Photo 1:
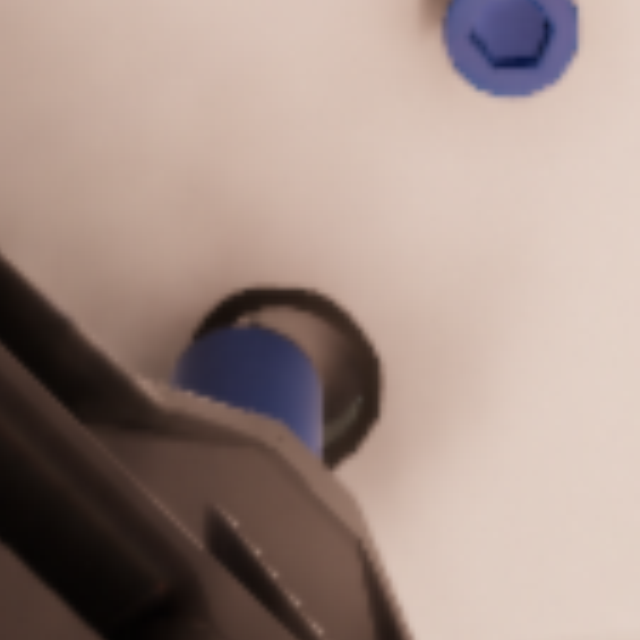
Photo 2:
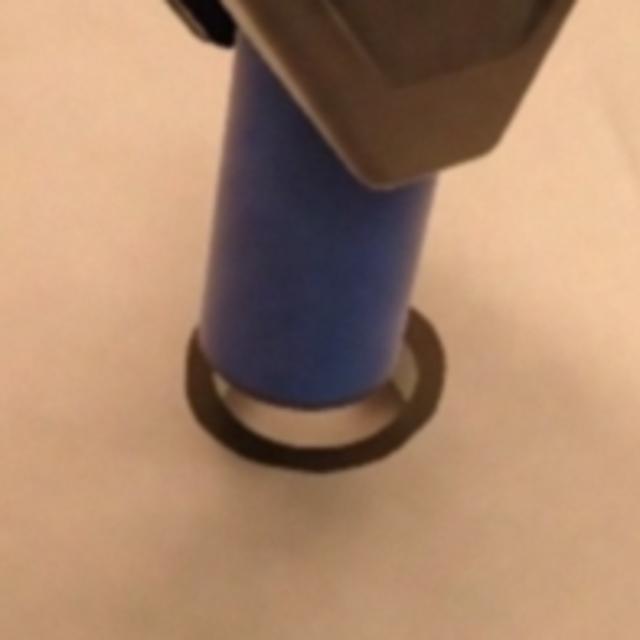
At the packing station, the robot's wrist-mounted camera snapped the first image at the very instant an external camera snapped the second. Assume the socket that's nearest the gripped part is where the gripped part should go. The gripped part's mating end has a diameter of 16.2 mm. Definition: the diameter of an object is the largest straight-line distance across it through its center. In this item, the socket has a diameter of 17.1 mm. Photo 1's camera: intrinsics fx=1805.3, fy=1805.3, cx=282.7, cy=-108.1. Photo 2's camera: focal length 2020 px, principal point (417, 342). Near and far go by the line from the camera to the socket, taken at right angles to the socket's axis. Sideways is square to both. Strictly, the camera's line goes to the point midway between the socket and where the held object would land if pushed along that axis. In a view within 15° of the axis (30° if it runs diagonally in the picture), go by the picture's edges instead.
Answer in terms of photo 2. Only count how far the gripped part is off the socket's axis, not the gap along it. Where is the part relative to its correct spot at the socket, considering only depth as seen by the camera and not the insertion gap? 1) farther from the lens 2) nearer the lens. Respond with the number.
2

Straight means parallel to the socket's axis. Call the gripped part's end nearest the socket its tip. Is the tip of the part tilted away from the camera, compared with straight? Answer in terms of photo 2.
No

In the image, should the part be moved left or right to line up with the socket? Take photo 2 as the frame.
Right

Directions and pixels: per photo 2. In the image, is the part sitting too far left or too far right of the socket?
Left

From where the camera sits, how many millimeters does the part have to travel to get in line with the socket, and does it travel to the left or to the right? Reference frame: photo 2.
1.5 mm, to the right

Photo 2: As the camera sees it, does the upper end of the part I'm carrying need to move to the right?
No

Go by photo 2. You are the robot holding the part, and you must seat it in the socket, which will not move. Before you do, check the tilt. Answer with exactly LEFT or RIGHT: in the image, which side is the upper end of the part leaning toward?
RIGHT

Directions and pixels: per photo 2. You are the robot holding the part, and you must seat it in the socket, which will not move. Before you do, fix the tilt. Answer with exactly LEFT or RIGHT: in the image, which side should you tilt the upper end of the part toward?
LEFT
